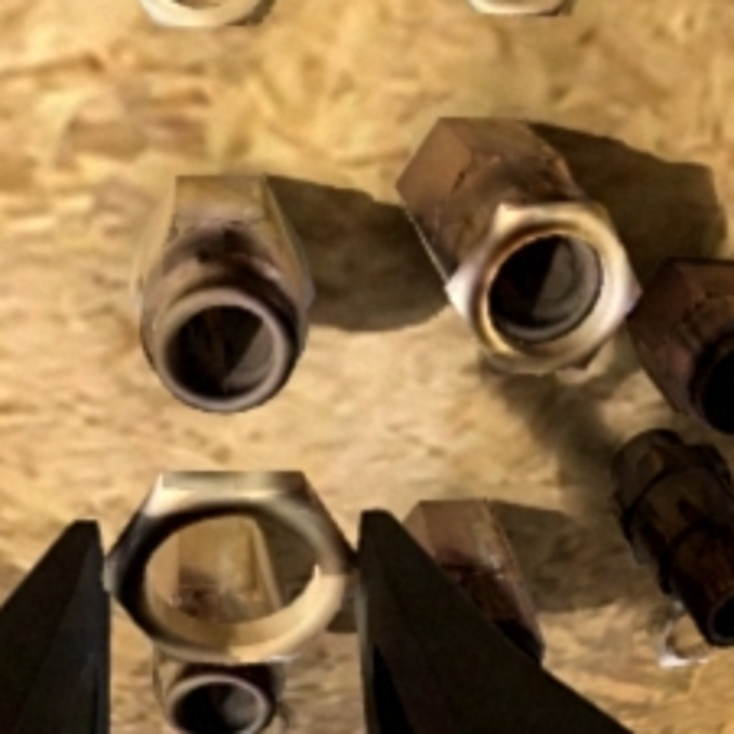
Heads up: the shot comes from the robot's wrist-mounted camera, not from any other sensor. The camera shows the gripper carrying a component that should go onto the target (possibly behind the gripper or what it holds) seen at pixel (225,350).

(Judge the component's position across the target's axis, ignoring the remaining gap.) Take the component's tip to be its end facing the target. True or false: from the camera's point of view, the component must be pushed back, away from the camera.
False

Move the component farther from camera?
No

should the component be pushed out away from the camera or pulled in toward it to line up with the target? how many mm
pulled in toward the camera, 5.5 mm
